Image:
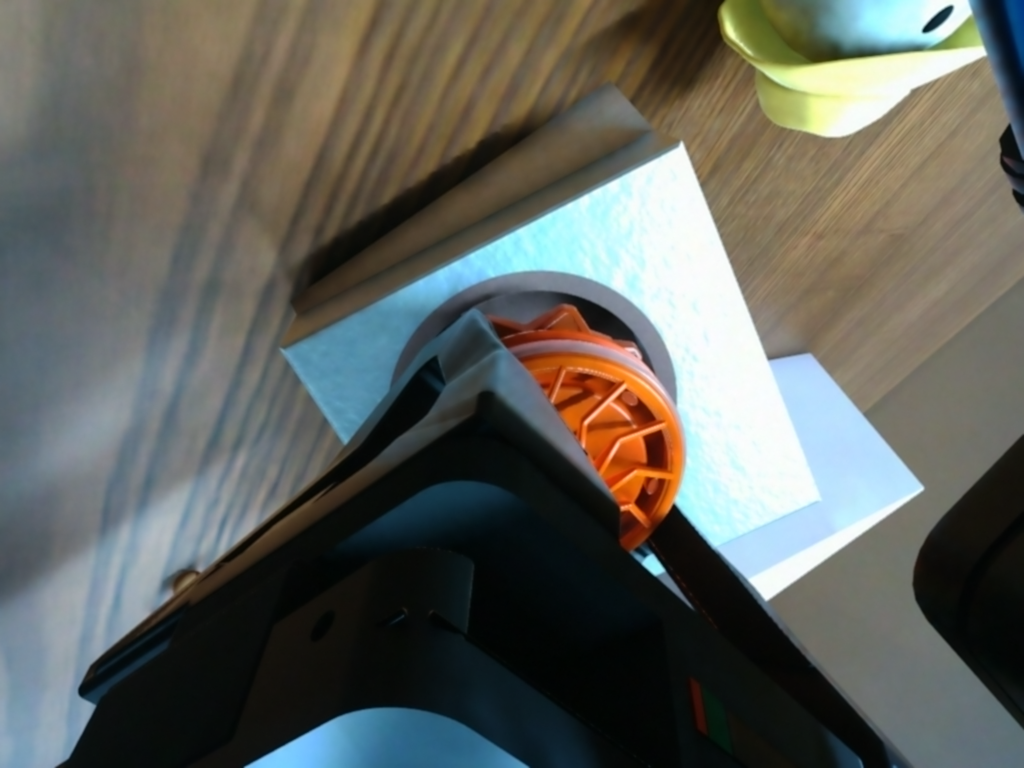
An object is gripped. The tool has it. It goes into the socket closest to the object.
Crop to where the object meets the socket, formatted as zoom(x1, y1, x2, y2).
zoom(190, 140, 700, 650)
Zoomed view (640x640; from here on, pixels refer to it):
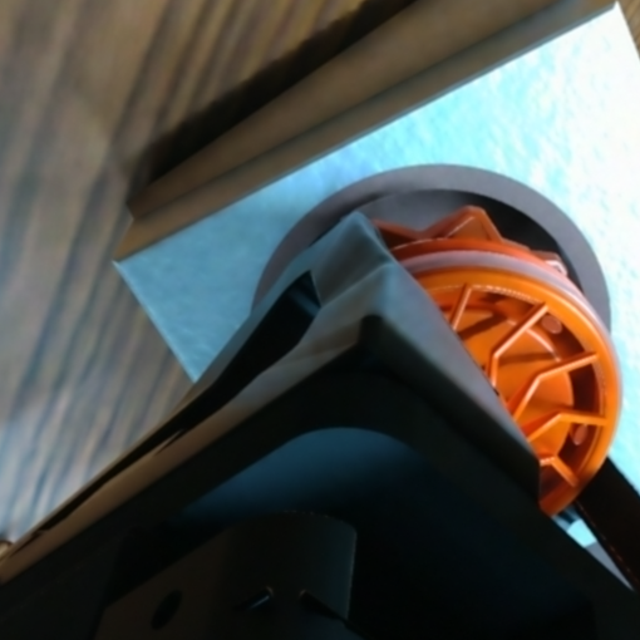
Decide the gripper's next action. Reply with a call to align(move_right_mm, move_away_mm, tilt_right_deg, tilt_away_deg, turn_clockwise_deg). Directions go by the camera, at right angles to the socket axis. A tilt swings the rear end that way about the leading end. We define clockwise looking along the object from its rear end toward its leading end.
align(0.0, 2.8, -1, -4, 0)
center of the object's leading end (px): [432, 344]
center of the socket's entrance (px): [432, 341]
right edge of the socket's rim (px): [585, 302]
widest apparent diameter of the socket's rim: 316 px
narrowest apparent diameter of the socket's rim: 284 px
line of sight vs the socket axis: 26°
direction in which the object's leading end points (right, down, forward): [-0.12, -0.45, 0.88]
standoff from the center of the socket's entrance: 7.2 mm
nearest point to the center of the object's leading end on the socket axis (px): [436, 359]
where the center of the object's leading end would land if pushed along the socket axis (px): [428, 327]
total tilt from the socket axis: 4°
